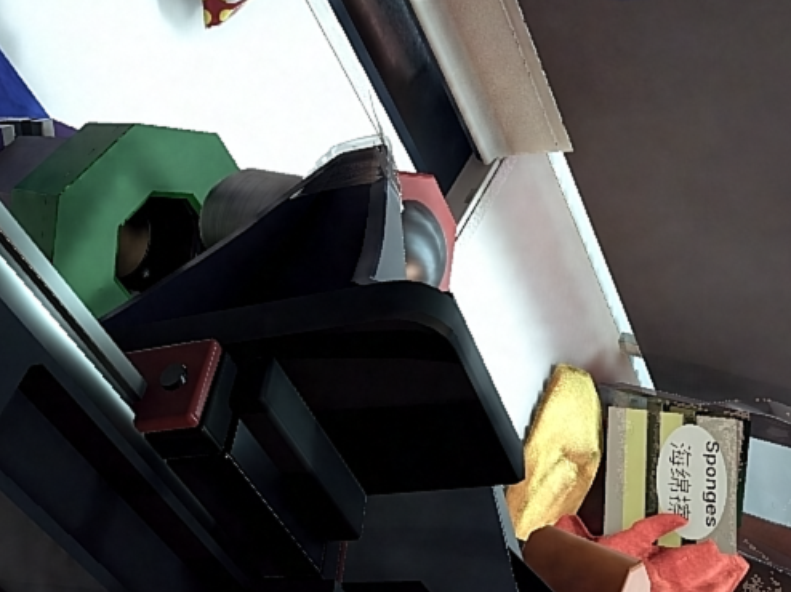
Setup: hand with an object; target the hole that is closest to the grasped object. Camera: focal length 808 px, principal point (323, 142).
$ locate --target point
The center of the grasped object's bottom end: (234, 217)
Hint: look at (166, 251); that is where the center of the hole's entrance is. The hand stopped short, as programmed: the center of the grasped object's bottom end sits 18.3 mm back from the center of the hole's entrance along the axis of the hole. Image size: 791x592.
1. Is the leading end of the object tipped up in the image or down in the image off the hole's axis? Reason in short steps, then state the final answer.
Leading end at (234, 217)
50 mm back along its center line: (392, 256)
If it were straight, that would be at (404, 242)
The difference has a component of 15.4 px down in the image
At about 5.16 px/mm, that's 15.4 / 5.16 = 3.0 mm
Its tail end leans asin(3.0 / 50) = 3° that way, so its leading end points up in the image
Final answer: Up

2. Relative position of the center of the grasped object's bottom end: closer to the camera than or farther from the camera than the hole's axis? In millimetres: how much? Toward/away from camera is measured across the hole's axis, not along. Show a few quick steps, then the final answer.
Leading end at (234, 217), hole at (166, 251)
Gap along the axis ≈ 18.3 mm
Pushed straight in, it lands at (186, 210)
Its miss has a component of 11.7 px farther from the camera
Scale that way ≈ 3.18 px/mm
Offset = 11.7 / 3.18 = 3.7 mm
Final answer: 3.7 mm farther

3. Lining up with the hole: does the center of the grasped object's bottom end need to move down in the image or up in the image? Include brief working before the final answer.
Leading end at (234, 217), hole at (166, 251)
Gap along the axis ≈ 18.3 mm
Pushed straight in, it lands at (186, 210)
Its miss has a component of 43.4 px up in the image
Scale that way ≈ 4.03 px/mm
Offset = 43.4 / 4.03 = 10.8 mm
Final answer: Down

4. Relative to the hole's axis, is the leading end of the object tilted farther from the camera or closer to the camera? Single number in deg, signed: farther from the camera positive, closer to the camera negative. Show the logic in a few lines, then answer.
Leading end at (234, 217)
50 mm back along its center line: (392, 256)
If it were straight, that would be at (404, 242)
The difference has a component of 9.0 px closer to the camera
At about 3.07 px/mm, that's 9.0 / 3.07 = 2.9 mm
Its tail end leans asin(2.9 / 50) = 3° that way, so its leading end points farther from the camera
Final answer: 3

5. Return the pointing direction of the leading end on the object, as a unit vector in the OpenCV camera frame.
[-0.69, -0.08, 0.72]

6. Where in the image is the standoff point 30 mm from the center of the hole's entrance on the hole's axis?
(248, 268)

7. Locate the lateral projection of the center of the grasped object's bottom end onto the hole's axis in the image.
(214, 261)
